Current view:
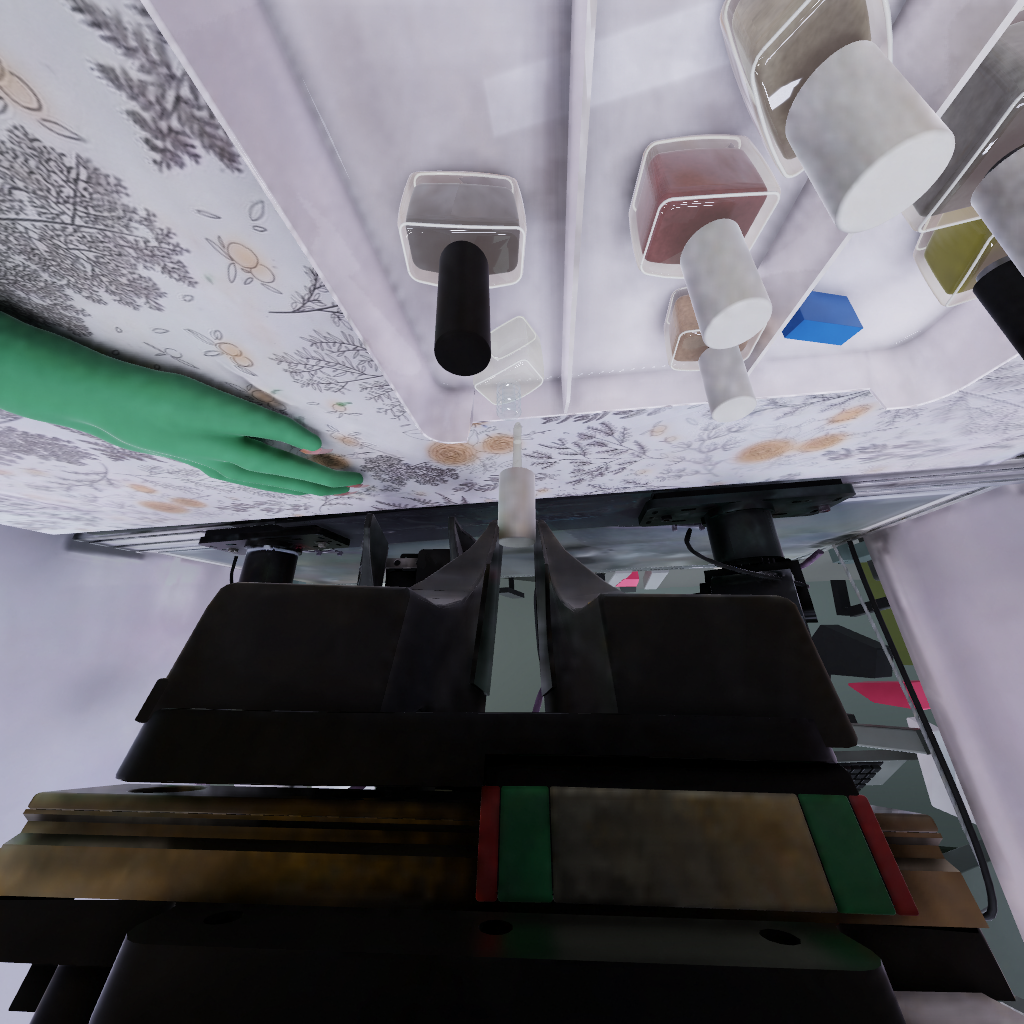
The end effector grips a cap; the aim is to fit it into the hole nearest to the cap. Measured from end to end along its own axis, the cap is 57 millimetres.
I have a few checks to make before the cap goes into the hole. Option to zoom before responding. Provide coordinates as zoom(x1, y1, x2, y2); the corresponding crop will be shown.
zoom(470, 400, 570, 500)
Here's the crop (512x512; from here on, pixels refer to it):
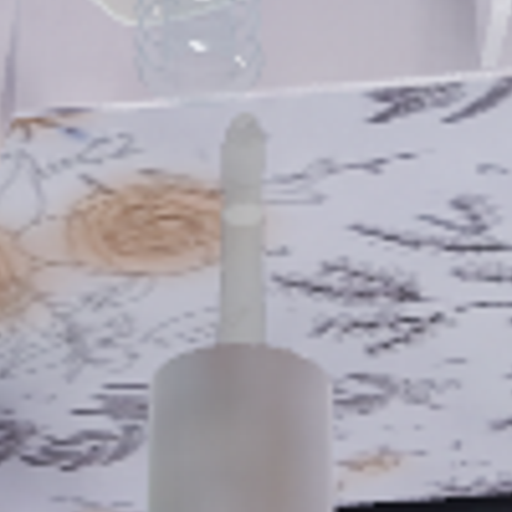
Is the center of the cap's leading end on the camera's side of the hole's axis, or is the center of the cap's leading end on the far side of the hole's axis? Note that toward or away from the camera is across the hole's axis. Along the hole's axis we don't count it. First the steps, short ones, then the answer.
Leading end at (243, 119), hole at (199, 73)
Gap along the axis ≈ 2.8 mm
Pushed straight in, it lands at (242, 93)
Its miss has a component of 21.3 px away from the camera
Scale that way ≈ 6.9 px/mm
Offset = 21.3 / 6.9 = 3.1 mm
So: far side
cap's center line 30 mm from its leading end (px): (240, 418)
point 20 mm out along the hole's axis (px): (202, 268)
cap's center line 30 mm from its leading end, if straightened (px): (250, 419)
